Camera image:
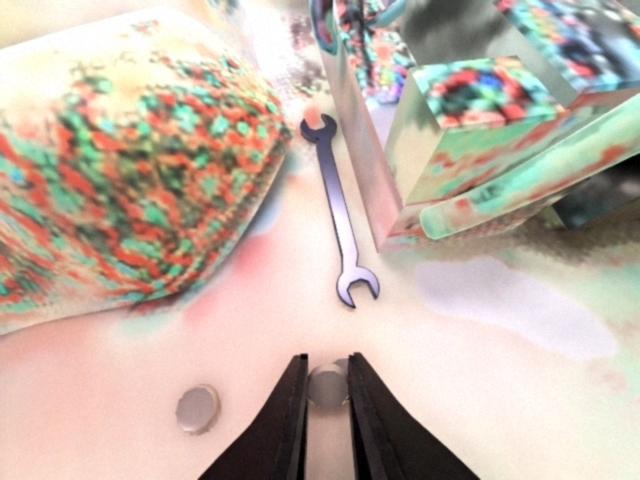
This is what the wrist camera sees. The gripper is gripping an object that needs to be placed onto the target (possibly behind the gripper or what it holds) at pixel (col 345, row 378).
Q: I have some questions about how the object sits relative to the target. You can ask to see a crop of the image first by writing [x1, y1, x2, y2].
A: [260, 310, 390, 440]
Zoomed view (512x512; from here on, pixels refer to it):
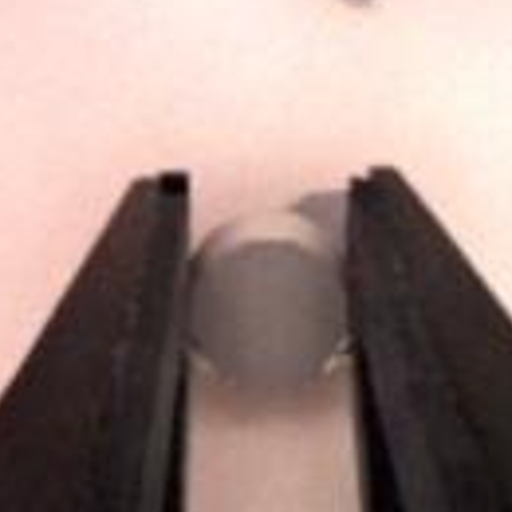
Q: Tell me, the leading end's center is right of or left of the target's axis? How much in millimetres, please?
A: 7 mm left
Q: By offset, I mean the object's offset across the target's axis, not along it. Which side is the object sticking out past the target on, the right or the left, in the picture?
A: left
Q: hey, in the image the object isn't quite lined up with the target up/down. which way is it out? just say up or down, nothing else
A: down
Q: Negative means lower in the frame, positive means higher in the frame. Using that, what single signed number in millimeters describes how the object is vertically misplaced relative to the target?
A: -1 mm
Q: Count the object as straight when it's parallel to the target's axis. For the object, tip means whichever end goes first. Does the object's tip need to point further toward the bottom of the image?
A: Yes
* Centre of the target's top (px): [335, 269]
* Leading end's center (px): [267, 282]
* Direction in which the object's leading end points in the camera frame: [0.00, -0.07, 1.00]
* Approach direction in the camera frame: [0.01, 0.42, 0.91]
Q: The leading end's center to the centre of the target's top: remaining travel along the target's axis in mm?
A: Can't tell exactly from nearly end-on: about 0 to 11 mm. A look from the side would settle it.
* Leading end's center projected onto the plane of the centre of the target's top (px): [266, 276]
